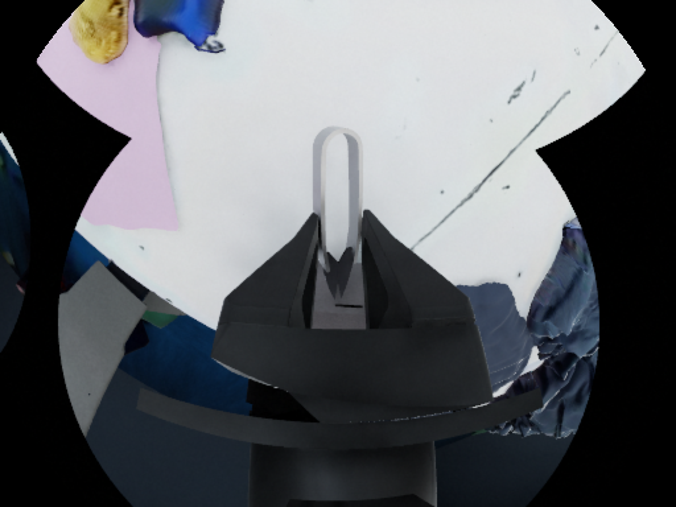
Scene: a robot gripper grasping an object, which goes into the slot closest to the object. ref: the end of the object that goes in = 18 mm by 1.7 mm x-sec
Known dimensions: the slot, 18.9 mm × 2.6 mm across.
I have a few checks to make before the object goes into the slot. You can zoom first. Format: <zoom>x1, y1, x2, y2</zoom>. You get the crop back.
<zoom>270, 210, 410, 350</zoom>
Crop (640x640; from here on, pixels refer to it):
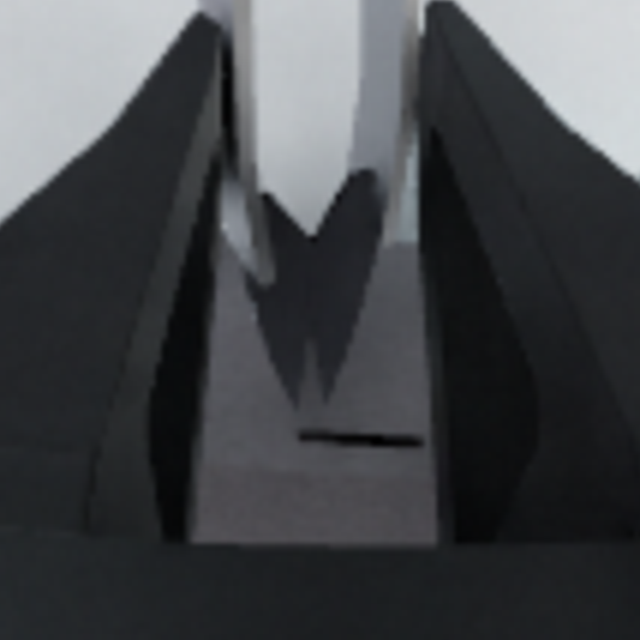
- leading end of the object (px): (311, 410)
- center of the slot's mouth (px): (359, 439)
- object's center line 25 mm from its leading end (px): (311, 278)
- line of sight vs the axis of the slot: 45 degrees
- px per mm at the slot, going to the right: 6.7
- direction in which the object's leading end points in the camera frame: [0.00, 0.80, 0.59]
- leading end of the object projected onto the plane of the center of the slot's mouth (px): (310, 439)
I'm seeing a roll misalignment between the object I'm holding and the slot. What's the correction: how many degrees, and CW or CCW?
27° CW
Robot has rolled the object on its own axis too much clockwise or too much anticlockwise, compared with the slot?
anticlockwise
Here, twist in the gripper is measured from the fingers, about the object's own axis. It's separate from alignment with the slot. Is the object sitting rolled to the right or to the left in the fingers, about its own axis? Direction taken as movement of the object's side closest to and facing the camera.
right
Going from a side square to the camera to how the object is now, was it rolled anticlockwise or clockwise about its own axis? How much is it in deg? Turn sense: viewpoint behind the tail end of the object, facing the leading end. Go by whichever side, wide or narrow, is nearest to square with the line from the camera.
21 degrees anticlockwise
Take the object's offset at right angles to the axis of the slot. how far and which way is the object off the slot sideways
7.3 mm left
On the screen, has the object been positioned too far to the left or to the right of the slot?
It has been positioned too far to the left.
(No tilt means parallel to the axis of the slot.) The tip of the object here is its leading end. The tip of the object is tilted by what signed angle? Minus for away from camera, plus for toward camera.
-3°
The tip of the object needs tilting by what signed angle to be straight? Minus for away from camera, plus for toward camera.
+3°
